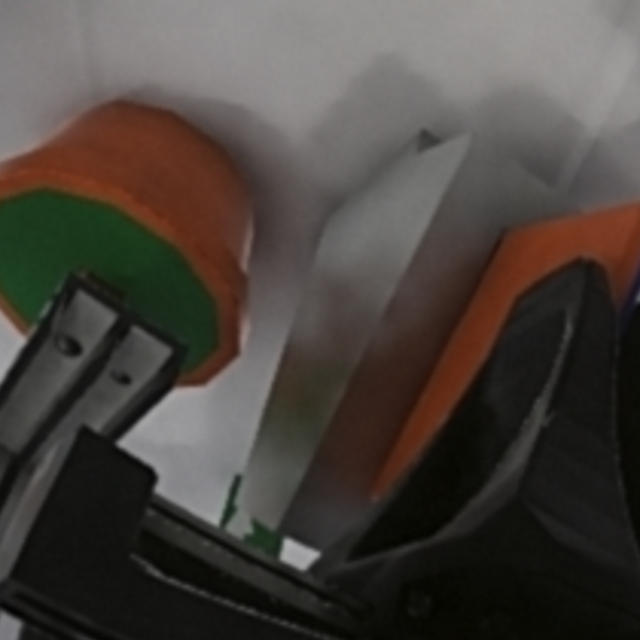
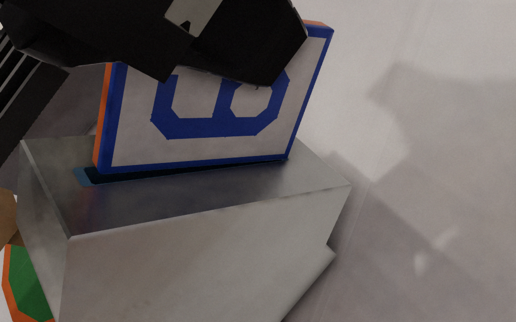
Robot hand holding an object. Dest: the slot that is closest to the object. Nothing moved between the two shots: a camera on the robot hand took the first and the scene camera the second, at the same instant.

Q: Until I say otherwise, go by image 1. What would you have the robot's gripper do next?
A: Turn the object 2.4° anticlockwise, as seen from its tail end. Move the object 0.29 cm toward the bottom of the picture. Then push it straight in.
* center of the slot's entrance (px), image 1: (451,378)
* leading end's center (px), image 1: (453,366)
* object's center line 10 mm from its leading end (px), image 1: (476,366)
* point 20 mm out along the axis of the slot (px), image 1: (498,381)
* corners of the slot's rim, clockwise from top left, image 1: (499,236), (526,255), (400,528), (368,512)
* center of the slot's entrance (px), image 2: (194,163)
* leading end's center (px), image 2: (200,160)
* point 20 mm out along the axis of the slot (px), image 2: (208,110)
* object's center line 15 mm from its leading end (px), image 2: (210,121)
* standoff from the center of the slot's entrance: 0.03 cm
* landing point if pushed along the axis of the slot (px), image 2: (200,161)
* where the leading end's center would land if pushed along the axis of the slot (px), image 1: (452,366)
